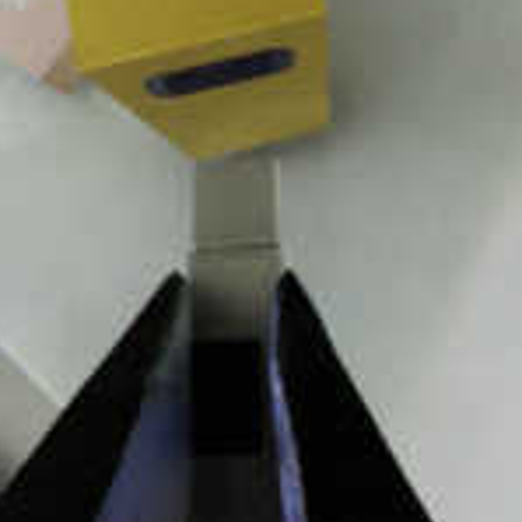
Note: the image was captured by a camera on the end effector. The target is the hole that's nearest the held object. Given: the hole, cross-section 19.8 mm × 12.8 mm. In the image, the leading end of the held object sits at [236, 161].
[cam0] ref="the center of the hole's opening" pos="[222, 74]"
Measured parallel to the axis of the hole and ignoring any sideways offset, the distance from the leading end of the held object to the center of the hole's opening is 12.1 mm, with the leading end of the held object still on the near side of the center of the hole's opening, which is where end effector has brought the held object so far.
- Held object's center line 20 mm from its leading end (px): [238, 305]
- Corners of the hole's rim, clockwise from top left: [145, 79], [285, 46], [290, 69], [164, 99]
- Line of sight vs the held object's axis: 80°
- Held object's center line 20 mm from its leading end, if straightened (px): [266, 301]
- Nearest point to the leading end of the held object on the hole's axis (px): [239, 155]
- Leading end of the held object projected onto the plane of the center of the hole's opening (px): [220, 83]
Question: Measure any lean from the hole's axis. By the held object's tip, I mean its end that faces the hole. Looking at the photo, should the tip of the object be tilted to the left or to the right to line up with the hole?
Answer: To the left.
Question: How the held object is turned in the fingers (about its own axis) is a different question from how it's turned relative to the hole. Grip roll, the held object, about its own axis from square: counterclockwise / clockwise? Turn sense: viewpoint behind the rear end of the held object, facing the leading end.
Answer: Counterclockwise
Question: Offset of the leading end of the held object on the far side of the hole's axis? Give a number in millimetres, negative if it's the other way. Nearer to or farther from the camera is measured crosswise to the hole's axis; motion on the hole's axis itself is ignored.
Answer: 5.1
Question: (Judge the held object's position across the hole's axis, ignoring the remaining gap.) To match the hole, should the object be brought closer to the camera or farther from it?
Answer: Closer
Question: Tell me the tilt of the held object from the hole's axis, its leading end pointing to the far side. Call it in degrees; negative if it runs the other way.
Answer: 2
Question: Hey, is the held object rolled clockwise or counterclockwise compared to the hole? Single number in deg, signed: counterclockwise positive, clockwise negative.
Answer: 7
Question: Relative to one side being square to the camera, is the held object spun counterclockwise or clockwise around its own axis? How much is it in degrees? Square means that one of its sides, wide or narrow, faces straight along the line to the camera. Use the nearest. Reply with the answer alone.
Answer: Counterclockwise, 14°
